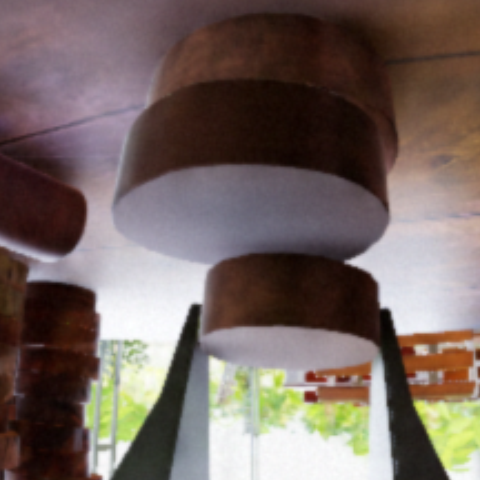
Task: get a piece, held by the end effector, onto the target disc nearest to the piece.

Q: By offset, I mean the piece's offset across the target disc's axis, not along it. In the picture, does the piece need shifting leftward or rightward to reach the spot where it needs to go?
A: It needs shifting leftward.
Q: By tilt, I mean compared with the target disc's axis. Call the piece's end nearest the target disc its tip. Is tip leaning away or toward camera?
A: away
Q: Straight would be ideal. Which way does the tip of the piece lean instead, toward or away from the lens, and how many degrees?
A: Away from the lens, 6°
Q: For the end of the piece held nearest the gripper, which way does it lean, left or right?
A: left
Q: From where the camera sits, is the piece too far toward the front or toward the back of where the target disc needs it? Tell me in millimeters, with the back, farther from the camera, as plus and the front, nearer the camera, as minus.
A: +34.3 mm
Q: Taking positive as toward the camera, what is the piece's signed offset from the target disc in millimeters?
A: -34.3 mm
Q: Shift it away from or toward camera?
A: Toward
